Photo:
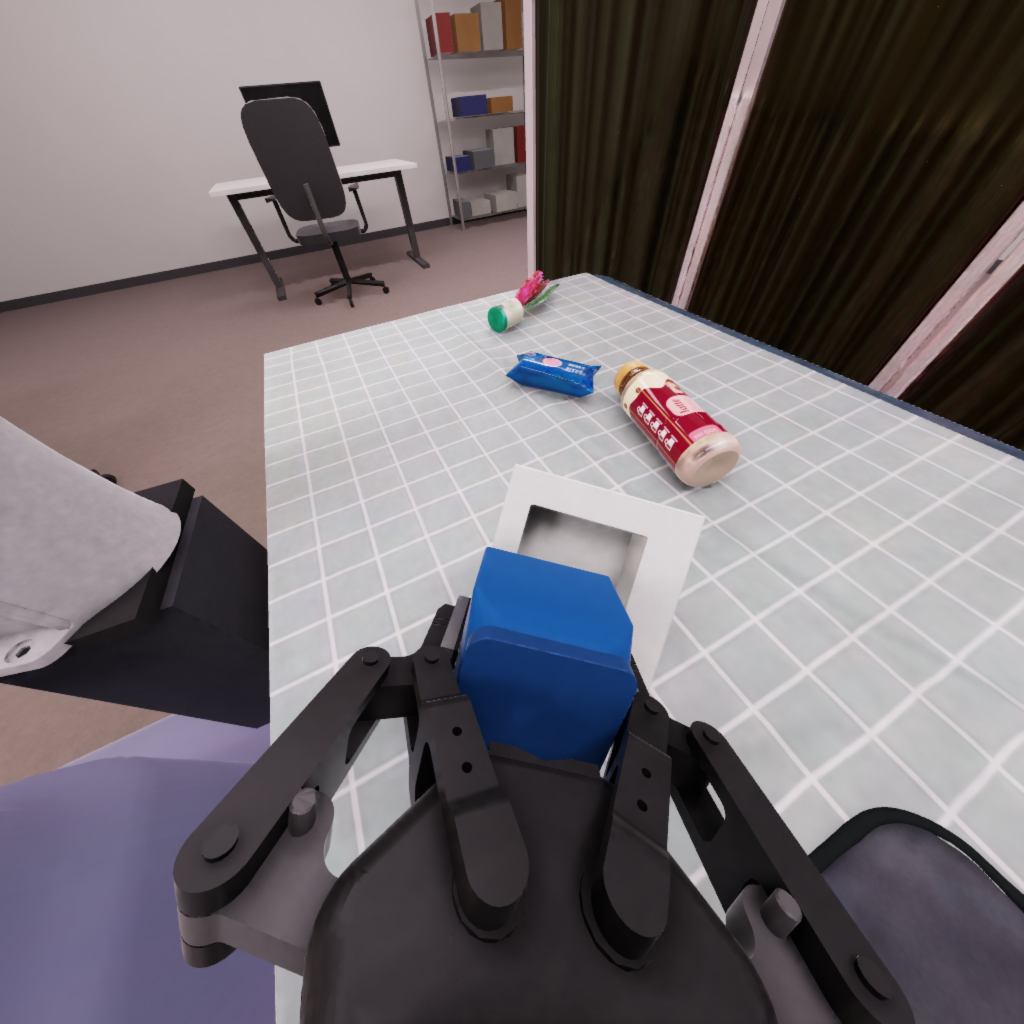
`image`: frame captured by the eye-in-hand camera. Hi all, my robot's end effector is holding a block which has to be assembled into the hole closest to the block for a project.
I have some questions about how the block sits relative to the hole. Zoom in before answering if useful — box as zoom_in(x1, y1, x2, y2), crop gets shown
zoom_in(290, 420, 650, 780)
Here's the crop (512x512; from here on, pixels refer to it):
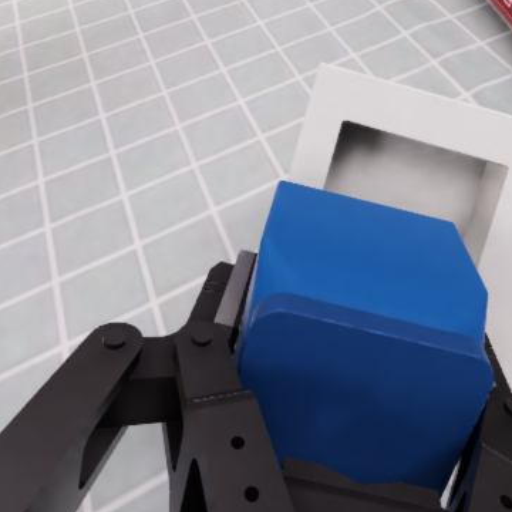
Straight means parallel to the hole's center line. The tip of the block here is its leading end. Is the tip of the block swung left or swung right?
It's swung right.
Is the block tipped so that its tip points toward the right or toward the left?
Its tip points toward the right.
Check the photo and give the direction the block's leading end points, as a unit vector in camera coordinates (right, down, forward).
[0.04, -0.30, 0.95]
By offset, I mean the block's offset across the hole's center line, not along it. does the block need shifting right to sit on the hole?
yes
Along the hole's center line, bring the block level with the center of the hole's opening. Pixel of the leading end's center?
(343, 265)
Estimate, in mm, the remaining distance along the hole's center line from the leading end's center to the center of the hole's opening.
11.3 mm
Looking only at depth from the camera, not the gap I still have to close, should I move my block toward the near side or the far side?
Toward the near side.
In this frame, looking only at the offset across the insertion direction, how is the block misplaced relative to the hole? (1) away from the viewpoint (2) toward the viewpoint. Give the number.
1
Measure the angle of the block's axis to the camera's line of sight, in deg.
34
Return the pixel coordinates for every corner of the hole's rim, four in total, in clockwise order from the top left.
(342, 119), (509, 166), (459, 327), (296, 280)
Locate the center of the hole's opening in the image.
(401, 224)
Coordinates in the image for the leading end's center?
(344, 276)
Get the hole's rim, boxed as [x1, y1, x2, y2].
[296, 119, 509, 327]
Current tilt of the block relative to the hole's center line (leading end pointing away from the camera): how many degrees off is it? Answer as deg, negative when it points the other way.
-13
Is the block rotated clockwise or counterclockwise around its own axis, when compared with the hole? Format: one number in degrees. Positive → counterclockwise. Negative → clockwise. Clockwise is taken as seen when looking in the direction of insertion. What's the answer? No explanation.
1
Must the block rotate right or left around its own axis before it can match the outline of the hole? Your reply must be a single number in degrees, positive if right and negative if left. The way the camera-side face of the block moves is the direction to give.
1
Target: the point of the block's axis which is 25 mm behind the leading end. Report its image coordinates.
(345, 324)
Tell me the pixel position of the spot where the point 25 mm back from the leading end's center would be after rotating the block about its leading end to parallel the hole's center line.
(346, 307)
